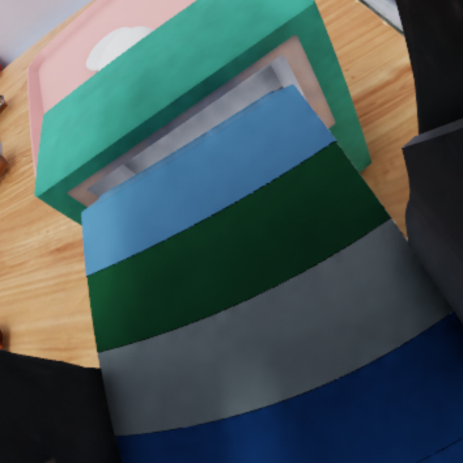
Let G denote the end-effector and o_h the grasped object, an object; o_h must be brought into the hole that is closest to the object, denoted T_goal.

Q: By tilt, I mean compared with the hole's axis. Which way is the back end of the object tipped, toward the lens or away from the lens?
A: Away from the lens
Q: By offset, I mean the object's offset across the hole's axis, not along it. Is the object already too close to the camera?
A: Yes
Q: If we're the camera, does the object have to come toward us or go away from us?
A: away from us
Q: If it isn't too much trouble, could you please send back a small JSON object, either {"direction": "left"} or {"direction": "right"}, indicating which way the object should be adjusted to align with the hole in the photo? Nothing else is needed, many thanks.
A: {"direction": "right"}
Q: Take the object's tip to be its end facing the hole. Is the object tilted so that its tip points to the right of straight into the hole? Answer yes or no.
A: yes
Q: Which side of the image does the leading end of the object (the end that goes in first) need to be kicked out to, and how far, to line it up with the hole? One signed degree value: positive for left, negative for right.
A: 3°
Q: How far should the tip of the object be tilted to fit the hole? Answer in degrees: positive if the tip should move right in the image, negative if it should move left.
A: -3°
